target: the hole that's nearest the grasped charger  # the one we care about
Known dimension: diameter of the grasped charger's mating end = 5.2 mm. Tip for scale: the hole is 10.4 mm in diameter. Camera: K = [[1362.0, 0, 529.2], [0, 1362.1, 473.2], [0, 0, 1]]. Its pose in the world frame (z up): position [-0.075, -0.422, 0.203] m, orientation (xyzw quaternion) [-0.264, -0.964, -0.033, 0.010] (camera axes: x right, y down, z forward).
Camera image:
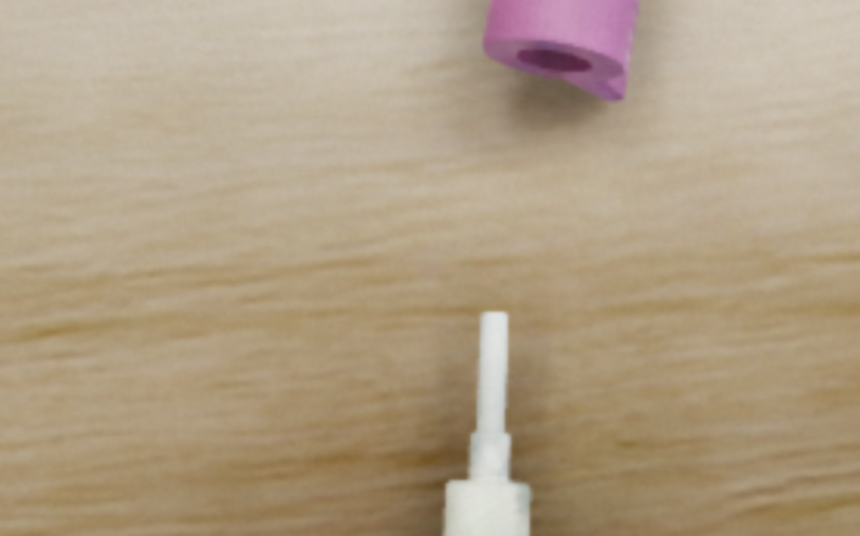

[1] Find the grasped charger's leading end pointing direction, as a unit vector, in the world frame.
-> [-0.53, -0.81, -0.26]
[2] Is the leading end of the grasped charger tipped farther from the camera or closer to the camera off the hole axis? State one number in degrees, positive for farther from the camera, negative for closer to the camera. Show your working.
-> If it were straight, the grasped charger would be seen about 87° from end-on
It's seen about 72° from end-on
Its back end leans 87 - 72 = 15° closer to the camera, so its leading end points farther from the camera
So: 15
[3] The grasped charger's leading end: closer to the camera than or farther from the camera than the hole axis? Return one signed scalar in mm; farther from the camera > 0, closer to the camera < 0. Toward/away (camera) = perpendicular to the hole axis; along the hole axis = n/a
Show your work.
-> Leading end at (494, 315), hole at (553, 60)
Gap along the axis ≈ 34.4 mm
Pushed straight in, it lands at (533, 61)
Its miss has a component of 4.2 px farther from the camera
Scale that way ≈ 1.85 px/mm
Offset = 4.2 / 1.85 = 2.3 mm
So: 2.3
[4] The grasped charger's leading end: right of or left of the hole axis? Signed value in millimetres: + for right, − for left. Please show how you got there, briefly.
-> Leading end at (494, 315), hole at (553, 60)
Gap along the axis ≈ 34.4 mm
Pushed straight in, it lands at (533, 61)
Its miss has a component of 19.7 px left
Scale that way ≈ 7.48 px/mm
Offset = 19.7 / 7.48 = 2.6 mm
So: -2.6
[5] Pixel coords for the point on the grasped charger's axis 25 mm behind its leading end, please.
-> (487, 496)
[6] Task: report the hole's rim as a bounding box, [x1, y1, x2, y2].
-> [515, 48, 592, 71]
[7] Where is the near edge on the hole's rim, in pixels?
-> (555, 50)
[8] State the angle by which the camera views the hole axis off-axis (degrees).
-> 76°
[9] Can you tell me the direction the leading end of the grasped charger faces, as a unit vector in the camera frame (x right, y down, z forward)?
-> [0.03, -0.98, 0.20]
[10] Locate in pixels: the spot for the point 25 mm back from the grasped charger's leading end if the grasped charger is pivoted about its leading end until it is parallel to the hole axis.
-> (466, 497)
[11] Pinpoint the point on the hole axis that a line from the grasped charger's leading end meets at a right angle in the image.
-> (514, 317)
